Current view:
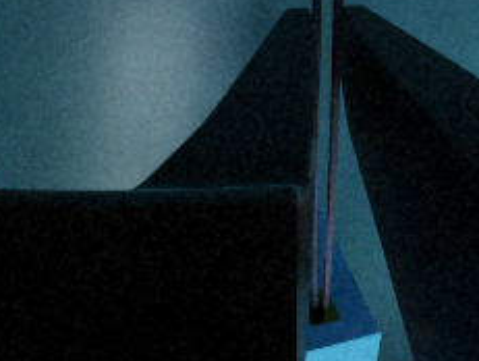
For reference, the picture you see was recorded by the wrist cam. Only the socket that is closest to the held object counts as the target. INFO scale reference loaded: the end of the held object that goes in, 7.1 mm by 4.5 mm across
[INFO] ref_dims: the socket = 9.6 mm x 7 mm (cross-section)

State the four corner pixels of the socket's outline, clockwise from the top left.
(299, 296), (326, 289), (338, 318), (310, 325)
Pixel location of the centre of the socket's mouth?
(318, 307)
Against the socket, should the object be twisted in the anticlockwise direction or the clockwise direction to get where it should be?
anticlockwise
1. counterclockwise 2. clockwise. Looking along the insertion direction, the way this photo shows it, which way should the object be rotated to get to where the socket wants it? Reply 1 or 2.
1
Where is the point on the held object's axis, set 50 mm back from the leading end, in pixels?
(327, 155)
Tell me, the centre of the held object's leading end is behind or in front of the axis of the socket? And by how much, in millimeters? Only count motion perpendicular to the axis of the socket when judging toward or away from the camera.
behind, 0.7 mm
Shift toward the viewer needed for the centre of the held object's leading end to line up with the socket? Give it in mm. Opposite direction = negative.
0.7
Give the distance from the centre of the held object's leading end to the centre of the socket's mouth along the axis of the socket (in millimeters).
2.5 mm
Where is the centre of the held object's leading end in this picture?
(320, 298)
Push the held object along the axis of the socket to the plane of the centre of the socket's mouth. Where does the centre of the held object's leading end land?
(319, 304)
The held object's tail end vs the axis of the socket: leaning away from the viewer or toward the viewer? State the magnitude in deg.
toward, 5°
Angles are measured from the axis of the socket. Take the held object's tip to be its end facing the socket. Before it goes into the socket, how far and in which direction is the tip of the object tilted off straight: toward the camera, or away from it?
5° away from the camera
